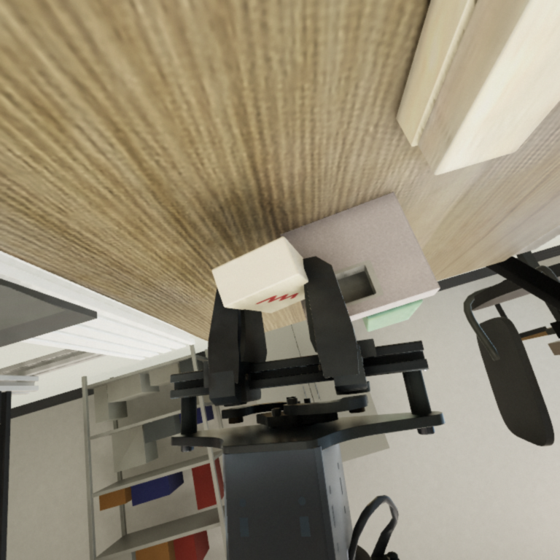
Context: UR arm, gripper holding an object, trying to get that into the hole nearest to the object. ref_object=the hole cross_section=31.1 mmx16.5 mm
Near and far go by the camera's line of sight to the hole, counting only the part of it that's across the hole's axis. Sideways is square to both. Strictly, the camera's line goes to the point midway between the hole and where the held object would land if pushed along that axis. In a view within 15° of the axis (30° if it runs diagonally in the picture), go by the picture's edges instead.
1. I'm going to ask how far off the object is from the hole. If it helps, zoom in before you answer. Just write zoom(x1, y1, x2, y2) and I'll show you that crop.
zoom(140, 90, 410, 360)
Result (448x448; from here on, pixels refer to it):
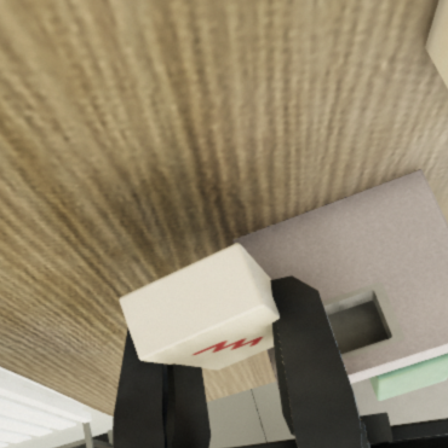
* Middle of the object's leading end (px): [250, 331]
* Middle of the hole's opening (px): [334, 329]
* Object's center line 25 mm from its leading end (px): [231, 322]
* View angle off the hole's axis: 15°
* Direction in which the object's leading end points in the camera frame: [0.24, 0.14, 0.96]
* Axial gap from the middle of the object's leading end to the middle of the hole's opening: 2.7 mm
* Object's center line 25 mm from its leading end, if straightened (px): [230, 309]
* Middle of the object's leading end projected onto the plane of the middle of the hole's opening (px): [252, 333]

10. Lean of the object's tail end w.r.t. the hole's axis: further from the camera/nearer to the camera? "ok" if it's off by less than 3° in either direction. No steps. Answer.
Nearer

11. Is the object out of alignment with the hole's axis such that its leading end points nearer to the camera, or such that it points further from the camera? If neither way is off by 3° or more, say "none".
Further

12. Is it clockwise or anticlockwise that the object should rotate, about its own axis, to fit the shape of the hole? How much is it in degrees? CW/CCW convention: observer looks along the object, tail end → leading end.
4° clockwise

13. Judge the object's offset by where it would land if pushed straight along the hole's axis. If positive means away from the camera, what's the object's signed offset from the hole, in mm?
+11.8 mm

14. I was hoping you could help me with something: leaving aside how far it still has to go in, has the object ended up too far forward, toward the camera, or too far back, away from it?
back

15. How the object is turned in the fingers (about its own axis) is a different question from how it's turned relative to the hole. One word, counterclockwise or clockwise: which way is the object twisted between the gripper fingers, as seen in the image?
counterclockwise

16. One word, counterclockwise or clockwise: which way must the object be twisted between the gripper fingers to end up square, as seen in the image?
clockwise
